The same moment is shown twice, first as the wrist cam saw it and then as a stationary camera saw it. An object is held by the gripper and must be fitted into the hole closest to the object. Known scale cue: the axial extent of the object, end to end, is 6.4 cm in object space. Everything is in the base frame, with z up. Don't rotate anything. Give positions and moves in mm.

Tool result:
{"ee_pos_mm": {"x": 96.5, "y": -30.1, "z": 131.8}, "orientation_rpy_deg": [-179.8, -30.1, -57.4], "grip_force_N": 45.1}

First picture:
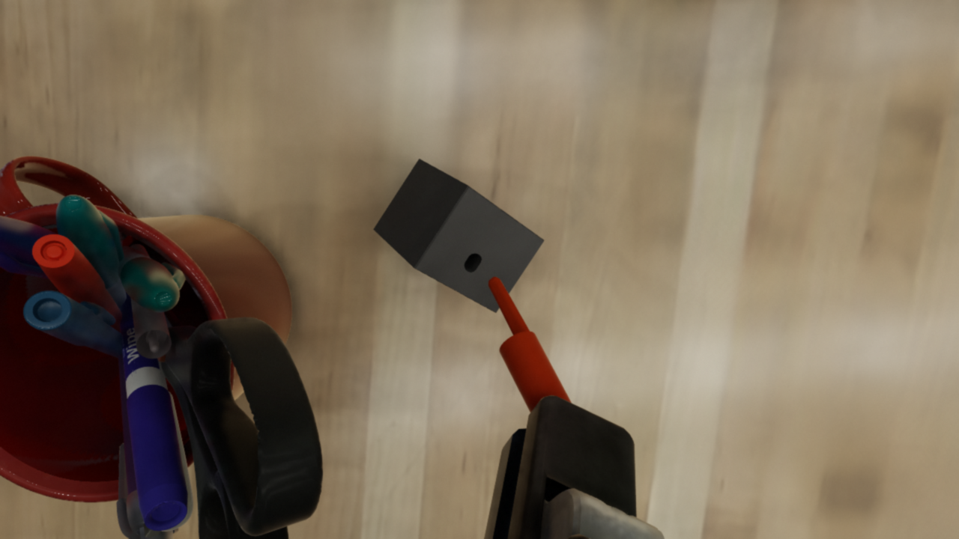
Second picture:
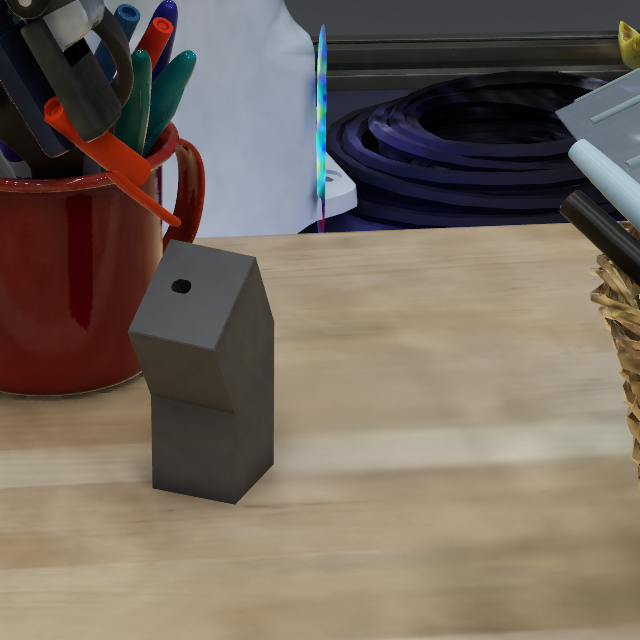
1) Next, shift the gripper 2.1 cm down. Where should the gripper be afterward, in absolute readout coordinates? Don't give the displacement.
{"x": 96.5, "y": -30.1, "z": 110.8}
